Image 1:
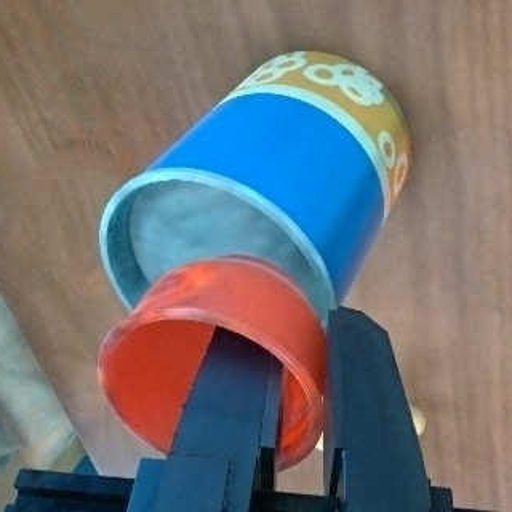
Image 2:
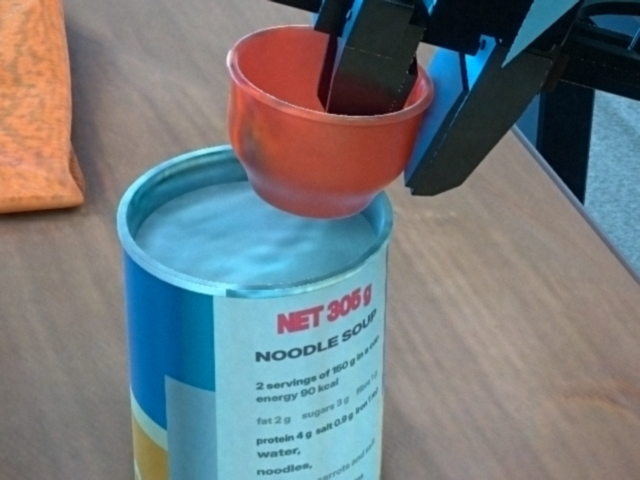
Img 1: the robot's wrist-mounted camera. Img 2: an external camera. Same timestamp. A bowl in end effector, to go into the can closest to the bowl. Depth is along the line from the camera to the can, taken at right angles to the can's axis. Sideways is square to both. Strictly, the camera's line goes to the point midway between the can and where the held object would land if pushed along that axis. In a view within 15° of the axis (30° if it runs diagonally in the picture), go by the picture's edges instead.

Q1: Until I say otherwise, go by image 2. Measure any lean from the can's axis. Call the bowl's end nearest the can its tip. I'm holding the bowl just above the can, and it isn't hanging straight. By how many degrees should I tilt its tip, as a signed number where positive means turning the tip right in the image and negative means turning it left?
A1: 9°

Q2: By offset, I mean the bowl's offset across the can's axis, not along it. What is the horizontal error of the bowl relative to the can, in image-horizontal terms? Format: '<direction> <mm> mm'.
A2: right 12.6 mm

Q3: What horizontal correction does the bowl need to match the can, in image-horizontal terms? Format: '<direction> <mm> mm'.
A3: left 12.6 mm

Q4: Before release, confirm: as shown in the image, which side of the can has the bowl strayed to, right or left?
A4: Right

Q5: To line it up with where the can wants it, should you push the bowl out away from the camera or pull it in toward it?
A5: Pull in

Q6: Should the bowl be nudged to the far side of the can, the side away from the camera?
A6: No

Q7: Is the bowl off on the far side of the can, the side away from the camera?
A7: Yes

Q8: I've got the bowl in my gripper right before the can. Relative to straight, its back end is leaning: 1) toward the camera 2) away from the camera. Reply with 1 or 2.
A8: 2
